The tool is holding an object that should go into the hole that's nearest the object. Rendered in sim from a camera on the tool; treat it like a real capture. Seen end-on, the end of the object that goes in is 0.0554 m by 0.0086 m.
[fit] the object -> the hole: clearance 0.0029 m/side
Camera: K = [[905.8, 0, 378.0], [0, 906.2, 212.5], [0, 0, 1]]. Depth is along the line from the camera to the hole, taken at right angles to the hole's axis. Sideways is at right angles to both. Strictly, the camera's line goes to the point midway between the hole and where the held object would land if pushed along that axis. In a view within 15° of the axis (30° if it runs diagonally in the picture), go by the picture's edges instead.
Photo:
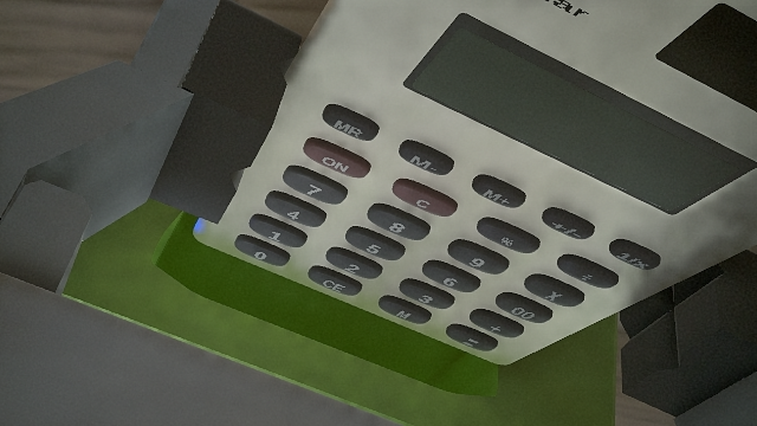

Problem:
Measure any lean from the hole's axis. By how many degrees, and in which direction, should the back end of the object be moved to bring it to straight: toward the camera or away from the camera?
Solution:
6°, away from the camera

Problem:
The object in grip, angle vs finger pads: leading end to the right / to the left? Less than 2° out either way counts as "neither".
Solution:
neither

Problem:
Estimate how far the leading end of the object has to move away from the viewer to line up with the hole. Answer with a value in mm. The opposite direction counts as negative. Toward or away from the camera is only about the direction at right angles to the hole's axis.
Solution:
0.0

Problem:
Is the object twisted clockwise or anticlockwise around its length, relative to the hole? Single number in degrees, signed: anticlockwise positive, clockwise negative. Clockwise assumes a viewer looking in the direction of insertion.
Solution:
0

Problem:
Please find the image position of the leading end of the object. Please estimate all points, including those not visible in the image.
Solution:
(353, 289)

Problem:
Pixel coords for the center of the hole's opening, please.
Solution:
(338, 307)

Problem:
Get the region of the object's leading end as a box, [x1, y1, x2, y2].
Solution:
[194, 211, 495, 360]

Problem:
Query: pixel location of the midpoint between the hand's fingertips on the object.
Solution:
(482, 158)

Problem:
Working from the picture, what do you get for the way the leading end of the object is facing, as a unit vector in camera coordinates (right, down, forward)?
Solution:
[-0.41, 0.38, 0.83]

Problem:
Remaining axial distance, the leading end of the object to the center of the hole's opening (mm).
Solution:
6.6 mm

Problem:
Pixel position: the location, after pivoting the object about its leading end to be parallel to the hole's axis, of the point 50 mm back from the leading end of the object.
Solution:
(528, 108)

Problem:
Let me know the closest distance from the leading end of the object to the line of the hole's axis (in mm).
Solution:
0.2 mm
